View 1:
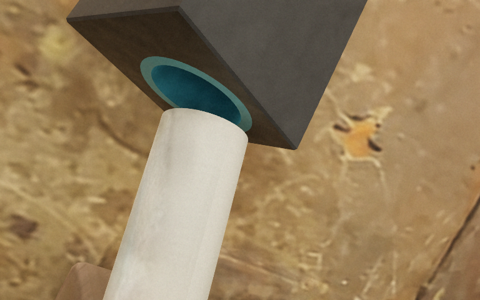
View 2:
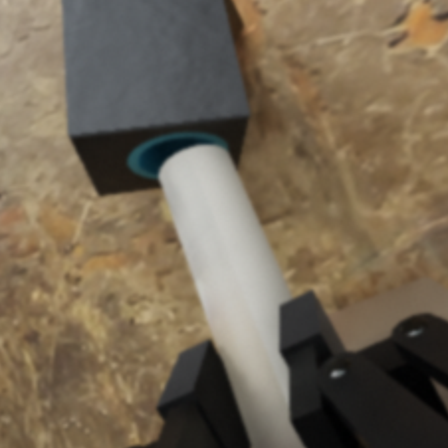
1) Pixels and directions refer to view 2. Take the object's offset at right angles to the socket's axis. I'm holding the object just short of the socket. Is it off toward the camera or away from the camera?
It's off toward the camera.
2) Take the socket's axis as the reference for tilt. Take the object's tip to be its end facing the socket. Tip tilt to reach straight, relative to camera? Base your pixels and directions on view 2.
8° toward the camera.
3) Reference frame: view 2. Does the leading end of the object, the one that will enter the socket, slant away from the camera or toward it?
away
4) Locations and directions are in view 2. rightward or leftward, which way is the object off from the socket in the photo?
rightward
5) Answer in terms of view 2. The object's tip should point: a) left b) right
b
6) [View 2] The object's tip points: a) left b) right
a
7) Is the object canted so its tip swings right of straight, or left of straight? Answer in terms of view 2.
Left
